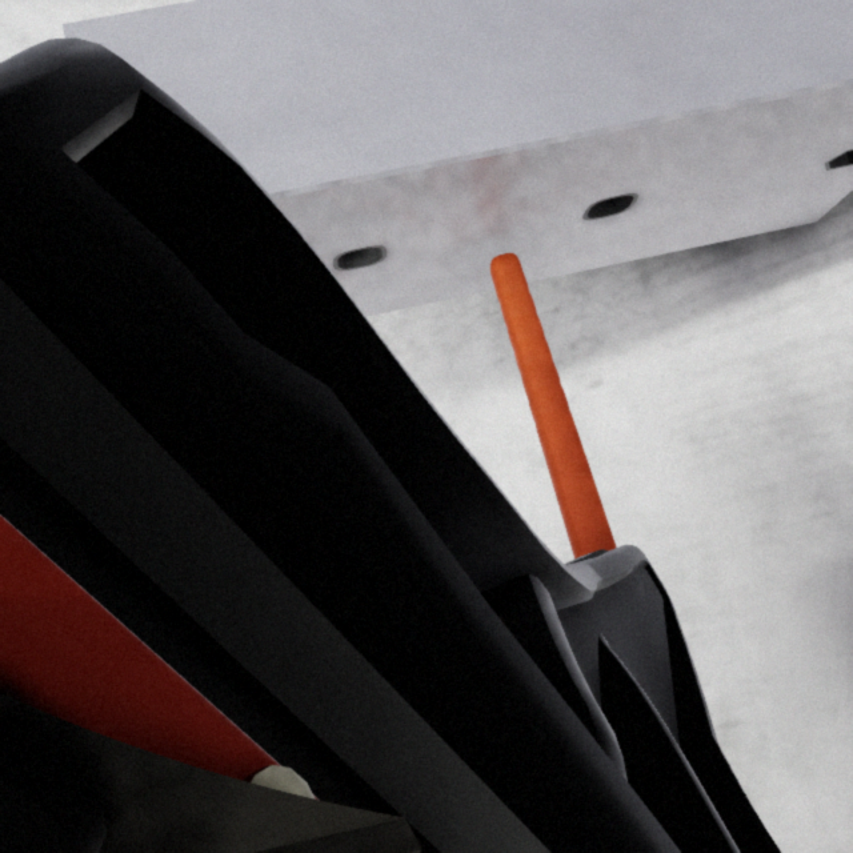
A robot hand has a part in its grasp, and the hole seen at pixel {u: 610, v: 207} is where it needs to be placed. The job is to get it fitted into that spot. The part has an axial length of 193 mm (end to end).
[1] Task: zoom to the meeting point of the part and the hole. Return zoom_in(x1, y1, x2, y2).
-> zoom_in(300, 0, 800, 500)
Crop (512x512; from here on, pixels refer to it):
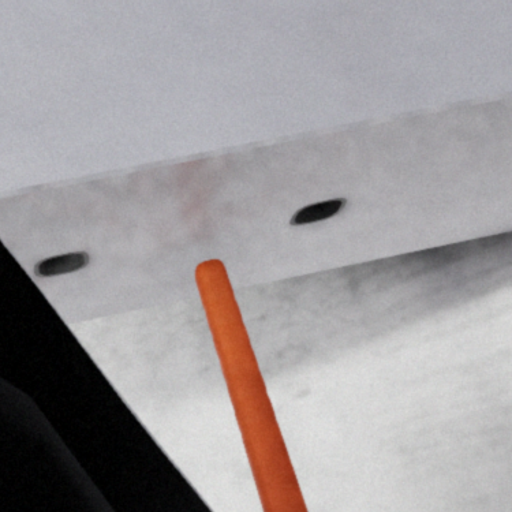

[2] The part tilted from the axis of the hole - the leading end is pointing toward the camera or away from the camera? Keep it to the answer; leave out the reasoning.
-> away

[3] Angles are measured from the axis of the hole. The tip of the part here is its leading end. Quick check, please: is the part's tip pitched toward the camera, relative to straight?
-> No

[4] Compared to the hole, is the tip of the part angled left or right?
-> Left.

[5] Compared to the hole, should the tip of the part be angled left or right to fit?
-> Right.

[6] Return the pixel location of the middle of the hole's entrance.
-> (317, 212)

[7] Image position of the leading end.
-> (207, 265)

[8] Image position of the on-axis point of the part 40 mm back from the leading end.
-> (284, 507)

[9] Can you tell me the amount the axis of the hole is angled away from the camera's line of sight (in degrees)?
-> 70.8°

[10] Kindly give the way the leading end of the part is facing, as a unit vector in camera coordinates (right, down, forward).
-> [-0.25, -0.92, 0.29]

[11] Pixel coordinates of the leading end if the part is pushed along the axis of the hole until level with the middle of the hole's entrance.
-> (200, 238)
